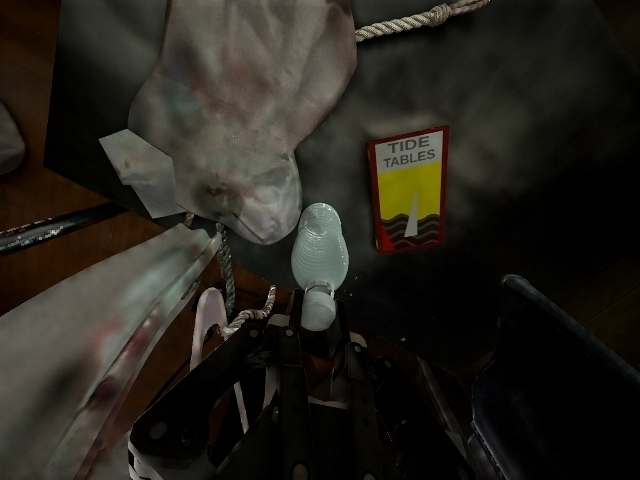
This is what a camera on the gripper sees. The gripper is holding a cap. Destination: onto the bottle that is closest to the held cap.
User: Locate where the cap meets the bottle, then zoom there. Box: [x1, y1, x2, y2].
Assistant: [260, 260, 360, 360]
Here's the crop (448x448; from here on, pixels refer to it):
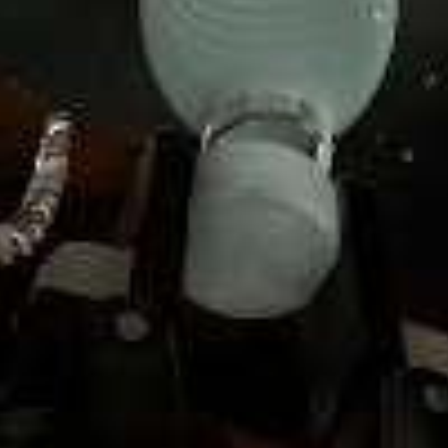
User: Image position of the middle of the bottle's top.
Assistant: (268, 163)
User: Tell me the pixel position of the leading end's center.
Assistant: (252, 206)
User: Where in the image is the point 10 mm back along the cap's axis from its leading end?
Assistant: (251, 250)
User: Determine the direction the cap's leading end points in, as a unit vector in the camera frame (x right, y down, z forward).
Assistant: [-0.01, -0.44, 0.90]
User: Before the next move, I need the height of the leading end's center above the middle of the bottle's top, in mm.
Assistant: 11.6
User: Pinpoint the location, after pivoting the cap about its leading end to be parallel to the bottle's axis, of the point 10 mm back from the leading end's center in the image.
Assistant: (251, 249)
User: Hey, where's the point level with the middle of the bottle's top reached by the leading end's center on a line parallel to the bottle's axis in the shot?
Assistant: (252, 162)
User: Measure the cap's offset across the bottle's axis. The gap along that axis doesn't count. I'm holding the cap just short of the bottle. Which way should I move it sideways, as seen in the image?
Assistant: Right.
